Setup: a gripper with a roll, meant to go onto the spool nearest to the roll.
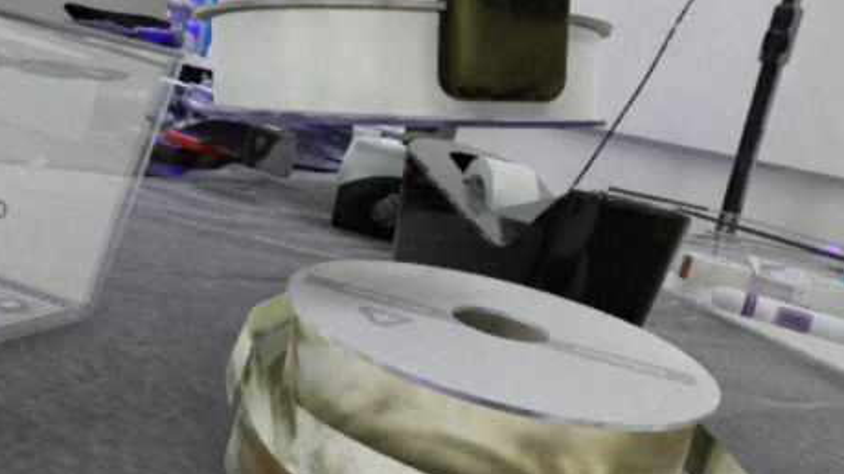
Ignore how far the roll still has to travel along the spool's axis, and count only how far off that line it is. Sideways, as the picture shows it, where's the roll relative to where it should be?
Too far left
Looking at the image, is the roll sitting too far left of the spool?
Yes
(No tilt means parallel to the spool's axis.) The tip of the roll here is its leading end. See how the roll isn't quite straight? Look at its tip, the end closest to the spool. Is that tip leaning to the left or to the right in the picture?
Right
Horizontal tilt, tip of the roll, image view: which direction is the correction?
Left
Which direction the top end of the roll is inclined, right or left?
It is inclined to the left.
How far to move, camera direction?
18.3 mm toward the camera.
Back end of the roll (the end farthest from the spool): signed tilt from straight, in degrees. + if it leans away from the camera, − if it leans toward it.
-3°
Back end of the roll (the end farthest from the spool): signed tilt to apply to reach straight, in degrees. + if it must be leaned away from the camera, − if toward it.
3°
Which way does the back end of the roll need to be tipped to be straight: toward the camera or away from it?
The back end needs to be tipped away from the camera.
